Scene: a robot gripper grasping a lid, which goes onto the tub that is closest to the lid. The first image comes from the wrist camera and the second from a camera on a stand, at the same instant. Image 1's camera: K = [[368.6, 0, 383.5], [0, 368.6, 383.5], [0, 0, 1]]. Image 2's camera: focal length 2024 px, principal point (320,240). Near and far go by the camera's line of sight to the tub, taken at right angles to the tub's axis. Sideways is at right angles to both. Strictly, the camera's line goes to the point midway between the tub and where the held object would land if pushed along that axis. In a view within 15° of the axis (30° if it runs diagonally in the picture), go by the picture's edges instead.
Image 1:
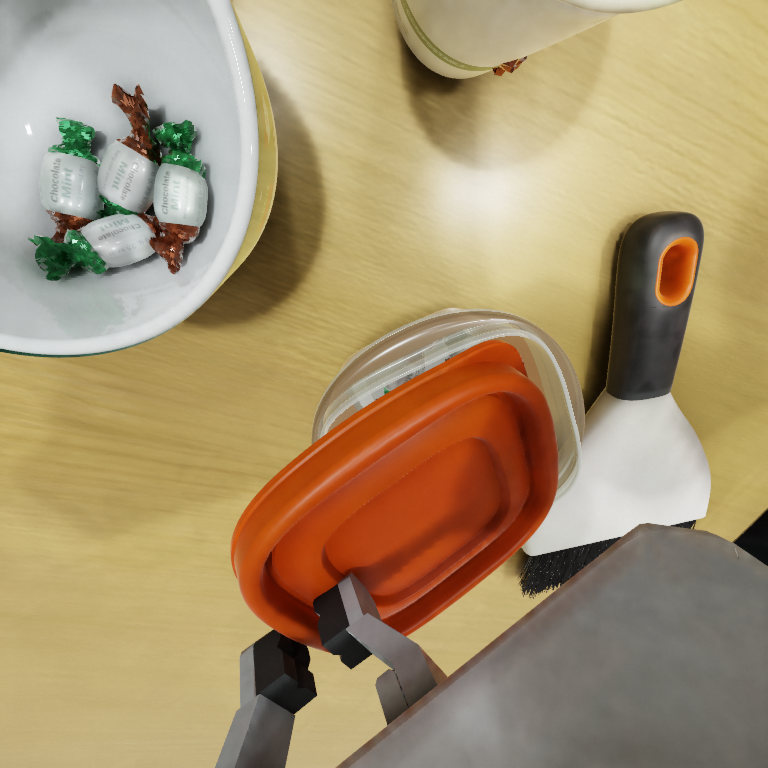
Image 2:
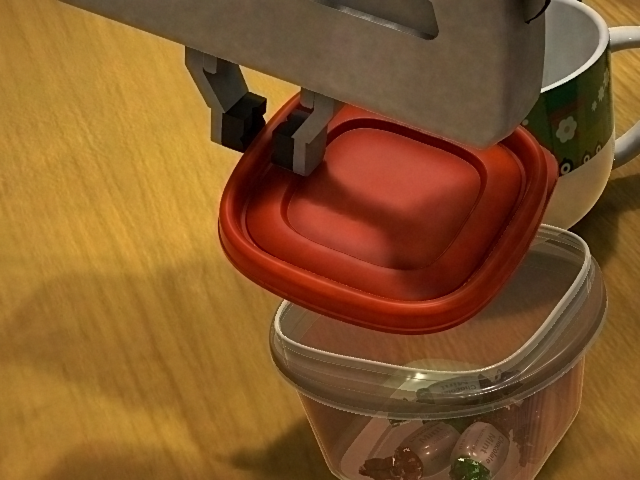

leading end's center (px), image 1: (419,507)
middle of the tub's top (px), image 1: (461,463)
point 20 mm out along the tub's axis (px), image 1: (477,496)
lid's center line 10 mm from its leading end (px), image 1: (434,528)
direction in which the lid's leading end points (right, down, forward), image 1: [-0.44, -0.48, 0.76]
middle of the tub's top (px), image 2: (432,285)
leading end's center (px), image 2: (391,204)
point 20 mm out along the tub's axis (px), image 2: (425,240)
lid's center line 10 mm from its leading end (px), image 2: (391,186)
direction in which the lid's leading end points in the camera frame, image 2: [0.03, 0.66, 0.75]
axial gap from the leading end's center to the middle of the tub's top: 24.8 mm
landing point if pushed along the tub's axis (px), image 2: (400,260)
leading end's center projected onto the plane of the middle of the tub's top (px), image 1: (407,463)
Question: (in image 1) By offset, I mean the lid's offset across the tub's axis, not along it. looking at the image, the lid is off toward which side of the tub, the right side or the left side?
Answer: the left side
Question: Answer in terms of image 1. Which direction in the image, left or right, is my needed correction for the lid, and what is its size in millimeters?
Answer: Right, 21.6 mm
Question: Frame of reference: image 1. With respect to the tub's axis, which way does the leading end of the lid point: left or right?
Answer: left
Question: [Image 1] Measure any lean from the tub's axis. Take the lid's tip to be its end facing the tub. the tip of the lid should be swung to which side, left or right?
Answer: right
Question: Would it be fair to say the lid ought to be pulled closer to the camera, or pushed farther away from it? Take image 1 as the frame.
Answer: pushed
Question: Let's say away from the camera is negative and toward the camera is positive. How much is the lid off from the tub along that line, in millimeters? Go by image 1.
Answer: +10.7 mm
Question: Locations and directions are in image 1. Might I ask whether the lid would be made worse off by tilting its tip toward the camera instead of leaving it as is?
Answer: Yes
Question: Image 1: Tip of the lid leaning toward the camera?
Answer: Yes
